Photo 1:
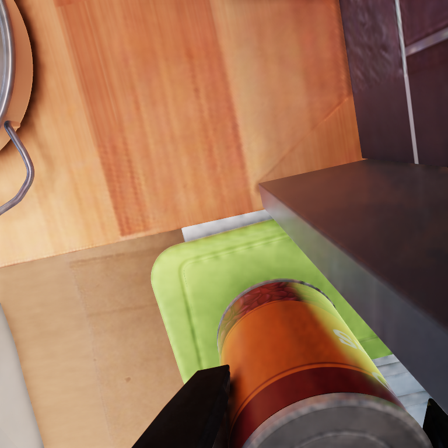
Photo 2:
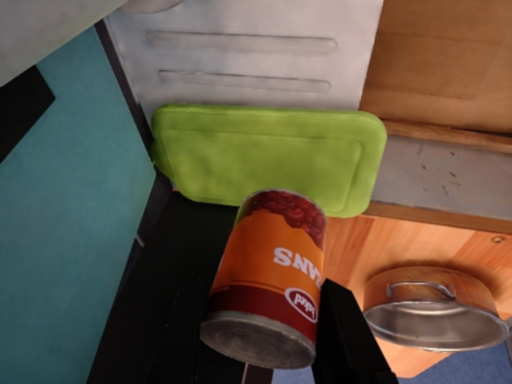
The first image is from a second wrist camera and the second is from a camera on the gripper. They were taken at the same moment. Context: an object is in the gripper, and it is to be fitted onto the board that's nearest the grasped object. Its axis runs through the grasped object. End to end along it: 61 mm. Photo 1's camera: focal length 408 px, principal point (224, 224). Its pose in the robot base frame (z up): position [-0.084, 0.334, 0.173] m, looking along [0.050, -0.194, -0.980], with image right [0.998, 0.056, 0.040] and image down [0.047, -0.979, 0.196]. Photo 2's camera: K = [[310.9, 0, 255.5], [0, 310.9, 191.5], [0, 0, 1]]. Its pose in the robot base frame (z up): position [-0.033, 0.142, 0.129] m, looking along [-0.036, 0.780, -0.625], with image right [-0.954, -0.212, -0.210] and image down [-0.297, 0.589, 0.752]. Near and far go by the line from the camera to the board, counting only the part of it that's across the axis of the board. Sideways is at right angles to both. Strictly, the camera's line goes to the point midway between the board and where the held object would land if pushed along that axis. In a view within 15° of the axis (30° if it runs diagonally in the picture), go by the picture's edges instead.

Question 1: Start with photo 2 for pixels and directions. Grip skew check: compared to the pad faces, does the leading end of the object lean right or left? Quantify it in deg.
right, 18°
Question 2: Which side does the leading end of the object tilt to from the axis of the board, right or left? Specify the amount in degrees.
right, 1°
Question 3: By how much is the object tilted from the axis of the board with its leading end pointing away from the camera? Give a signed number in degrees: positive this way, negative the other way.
4
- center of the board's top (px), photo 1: (313, 297)
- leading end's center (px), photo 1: (278, 335)
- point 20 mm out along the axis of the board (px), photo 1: (326, 316)
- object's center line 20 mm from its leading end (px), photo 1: (291, 369)
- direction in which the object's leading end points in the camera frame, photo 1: [-0.07, -0.27, 0.96]
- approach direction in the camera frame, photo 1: [-0.04, -0.20, 0.98]
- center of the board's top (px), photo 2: (255, 171)
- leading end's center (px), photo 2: (281, 219)
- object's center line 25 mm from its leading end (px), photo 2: (272, 262)
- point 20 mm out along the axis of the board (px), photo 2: (247, 198)
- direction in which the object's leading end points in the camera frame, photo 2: [0.22, -0.70, 0.68]
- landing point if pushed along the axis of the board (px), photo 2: (290, 177)
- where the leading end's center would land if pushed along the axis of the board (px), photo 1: (267, 304)
